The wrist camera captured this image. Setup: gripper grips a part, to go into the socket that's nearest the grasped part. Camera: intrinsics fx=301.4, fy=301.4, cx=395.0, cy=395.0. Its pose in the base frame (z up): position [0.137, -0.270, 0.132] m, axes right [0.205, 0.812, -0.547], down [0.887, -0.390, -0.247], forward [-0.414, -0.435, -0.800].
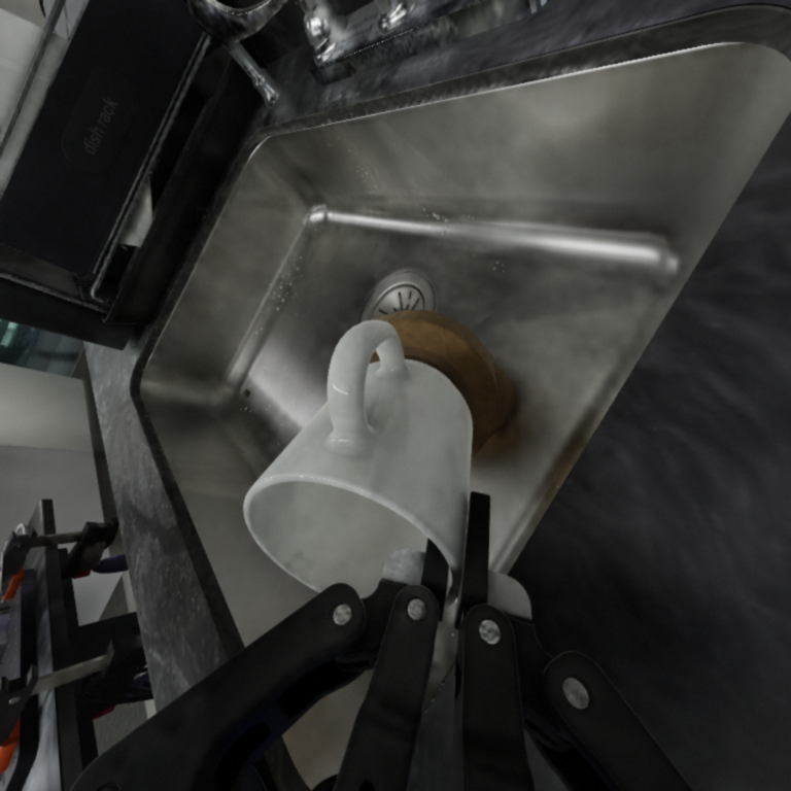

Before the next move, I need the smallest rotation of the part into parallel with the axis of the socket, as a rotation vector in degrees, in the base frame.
[-3, -4, 3]
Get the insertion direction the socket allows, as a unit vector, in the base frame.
[-0.70, 0.00, -0.71]
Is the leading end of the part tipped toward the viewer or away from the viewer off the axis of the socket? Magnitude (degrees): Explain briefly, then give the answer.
If it were straight, the part would be seen about 32° from end-on
It's seen about 38° from end-on
Its rear end leans 38 - 32 = 6° away from the viewer, so its leading end points toward the viewer
=> Toward, 6°
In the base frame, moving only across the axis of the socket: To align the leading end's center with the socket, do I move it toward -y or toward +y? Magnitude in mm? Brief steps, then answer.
Move to the right ≈ -0.6 mm, along [0.56, 0.61, -0.56]
Move away from the viewer ≈ 18.4 mm, along [0.43, -0.79, -0.43]
y: -0.6 × 0.61 + 18.4 × -0.79 = -14.9 mm
=> -y, 14.9 mm
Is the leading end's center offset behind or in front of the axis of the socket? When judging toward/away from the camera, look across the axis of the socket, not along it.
In front
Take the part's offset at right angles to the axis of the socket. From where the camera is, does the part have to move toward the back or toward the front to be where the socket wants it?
back
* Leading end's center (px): [407, 408]
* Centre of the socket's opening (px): [407, 406]
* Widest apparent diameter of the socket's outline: 107 px
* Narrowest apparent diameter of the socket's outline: 91 px
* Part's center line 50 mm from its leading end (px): [380, 471]
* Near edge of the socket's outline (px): [427, 360]
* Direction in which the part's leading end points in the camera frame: [0.27, -0.54, 0.80]
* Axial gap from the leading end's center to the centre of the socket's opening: 32.6 mm
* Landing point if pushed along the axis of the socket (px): [417, 385]
